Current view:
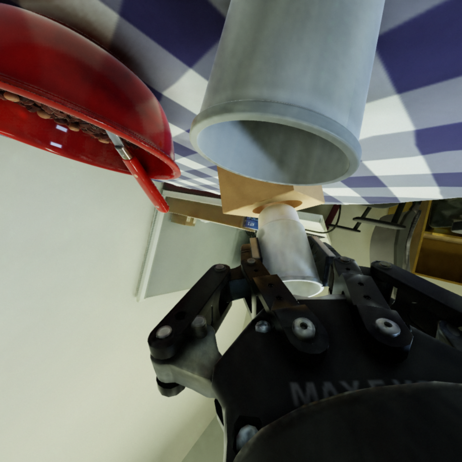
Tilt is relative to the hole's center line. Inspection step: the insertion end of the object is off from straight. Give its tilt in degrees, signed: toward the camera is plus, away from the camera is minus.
-27°

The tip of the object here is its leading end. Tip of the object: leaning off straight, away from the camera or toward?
Away

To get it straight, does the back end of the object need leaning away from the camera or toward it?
Away from the camera
